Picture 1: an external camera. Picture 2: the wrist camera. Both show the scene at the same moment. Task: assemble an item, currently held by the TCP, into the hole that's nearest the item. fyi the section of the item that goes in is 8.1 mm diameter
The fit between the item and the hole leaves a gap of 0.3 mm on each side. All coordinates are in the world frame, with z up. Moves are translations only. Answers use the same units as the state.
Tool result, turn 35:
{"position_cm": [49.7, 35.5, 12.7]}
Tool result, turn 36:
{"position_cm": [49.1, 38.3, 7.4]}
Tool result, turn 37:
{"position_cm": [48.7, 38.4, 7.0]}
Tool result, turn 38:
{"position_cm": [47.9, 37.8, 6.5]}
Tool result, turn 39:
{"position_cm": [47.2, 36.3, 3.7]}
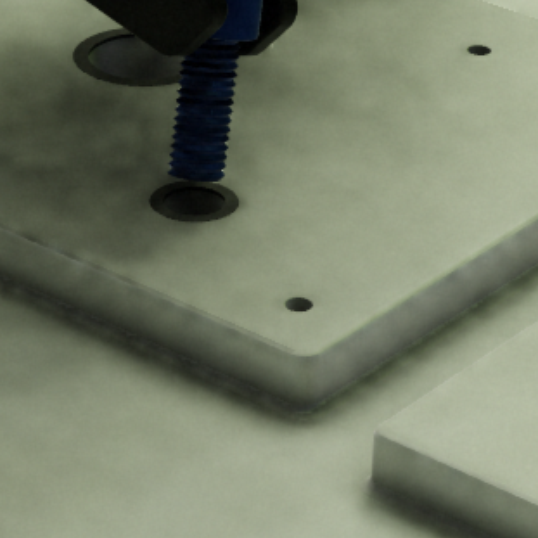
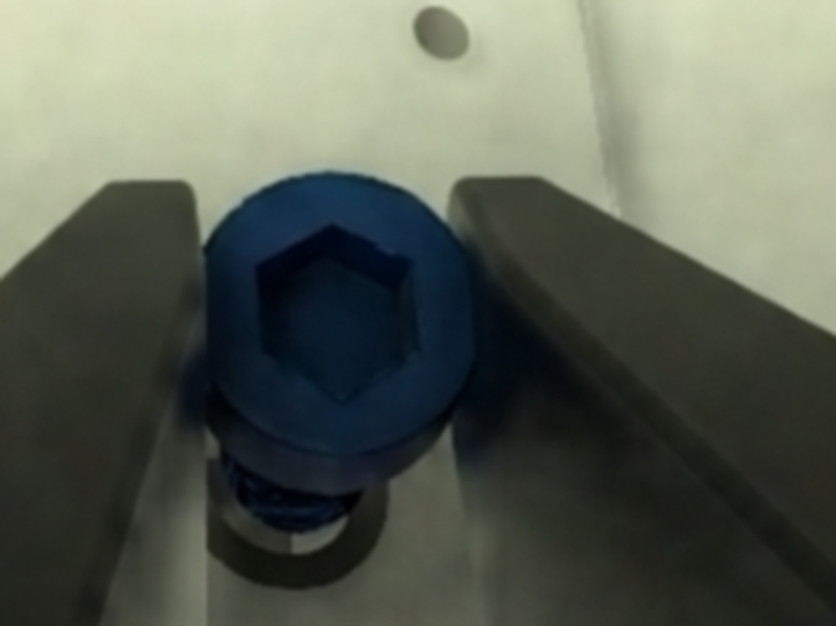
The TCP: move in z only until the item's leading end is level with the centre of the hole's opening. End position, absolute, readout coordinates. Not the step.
[47.2, 36.3, 3.3]
